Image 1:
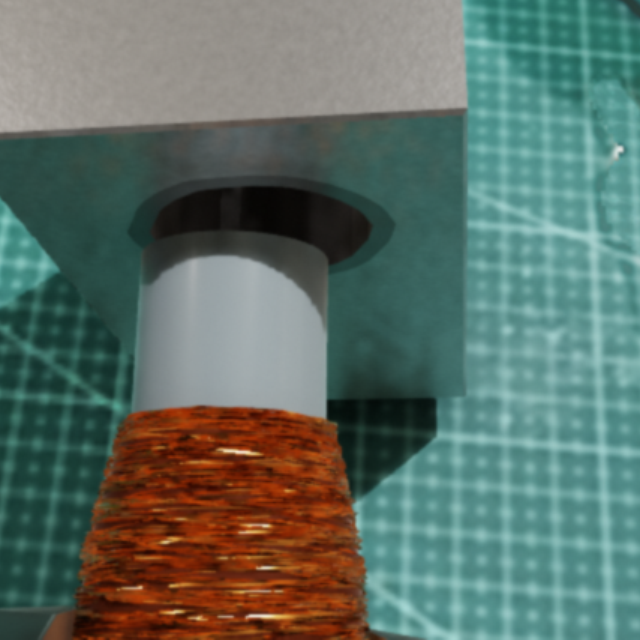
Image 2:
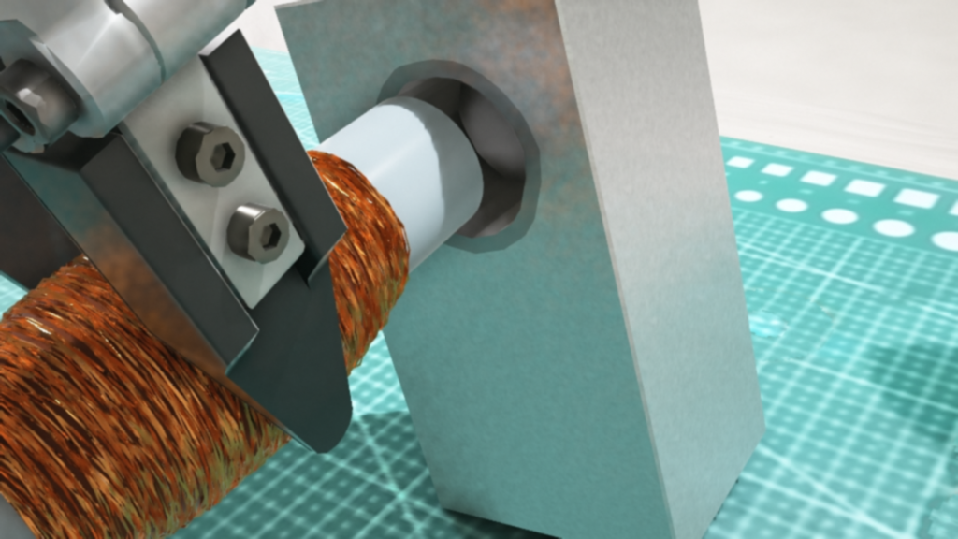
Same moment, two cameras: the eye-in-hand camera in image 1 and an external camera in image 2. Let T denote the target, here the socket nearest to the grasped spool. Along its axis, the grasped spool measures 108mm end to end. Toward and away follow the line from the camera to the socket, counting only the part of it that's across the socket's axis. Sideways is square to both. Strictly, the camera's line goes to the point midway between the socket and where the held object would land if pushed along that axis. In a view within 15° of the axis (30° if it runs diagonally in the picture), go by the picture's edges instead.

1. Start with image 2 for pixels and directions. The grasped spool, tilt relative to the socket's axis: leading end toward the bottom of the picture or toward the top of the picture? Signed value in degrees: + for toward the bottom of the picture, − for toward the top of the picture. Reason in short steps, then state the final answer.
Leading end at (422, 163)
50 mm back along its center line: (208, 332)
If it were straight, that would be at (200, 305)
The difference has a component of 26.8 px toward the bottom of the picture
At about 7.42 px/mm, that's 26.8 / 7.42 = 3.6 mm
Its back end leans asin(3.6 / 50) = 4° that way, so its leading end points toward the top of the picture
Final answer: -4
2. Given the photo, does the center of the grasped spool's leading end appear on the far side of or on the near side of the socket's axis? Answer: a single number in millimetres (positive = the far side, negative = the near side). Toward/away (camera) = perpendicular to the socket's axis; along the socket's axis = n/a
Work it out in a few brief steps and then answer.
Image 2: leading end at (422, 163), socket at (452, 159)
Image 1: leading end at (234, 259), socket at (261, 232)
Let g be the gap along the axis, d the offset away from image 2's camera, and s the offset downward in image 2
s ≈ -2.2 mm
In image 2 it looks 4.8 mm out along the axis: 0.69 g + 0.73 d + 0.01 s = 4.8
In image 1 it looks -3.4 mm across the axis (right is positive): -0.84 d + 0.54 s = -3.4
Solving: g = 4.2 mm, d = 2.6 mm
Final answer: 2.6
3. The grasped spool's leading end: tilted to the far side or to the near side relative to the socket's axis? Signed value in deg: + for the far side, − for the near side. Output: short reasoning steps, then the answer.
If it were straight, the grasped spool would be seen about 45° from end-on
It's seen about 48° from end-on
Its back end leans 48 - 45 = 3° to the far side, so its leading end points to the near side
Final answer: -3
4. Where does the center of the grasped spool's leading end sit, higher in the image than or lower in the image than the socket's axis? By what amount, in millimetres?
Higher, 2.2 mm
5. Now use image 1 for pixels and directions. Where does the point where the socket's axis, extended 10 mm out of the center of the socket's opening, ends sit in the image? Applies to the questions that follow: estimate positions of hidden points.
(259, 302)
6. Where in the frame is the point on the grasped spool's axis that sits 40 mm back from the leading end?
(222, 573)
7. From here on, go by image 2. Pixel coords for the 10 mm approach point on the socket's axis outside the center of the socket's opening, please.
(418, 182)
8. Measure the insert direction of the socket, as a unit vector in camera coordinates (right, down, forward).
[0.56, -0.46, 0.69]
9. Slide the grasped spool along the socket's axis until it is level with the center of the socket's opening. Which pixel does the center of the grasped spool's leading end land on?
(436, 154)
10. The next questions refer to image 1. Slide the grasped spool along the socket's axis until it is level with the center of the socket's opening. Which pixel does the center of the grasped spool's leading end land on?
(235, 230)
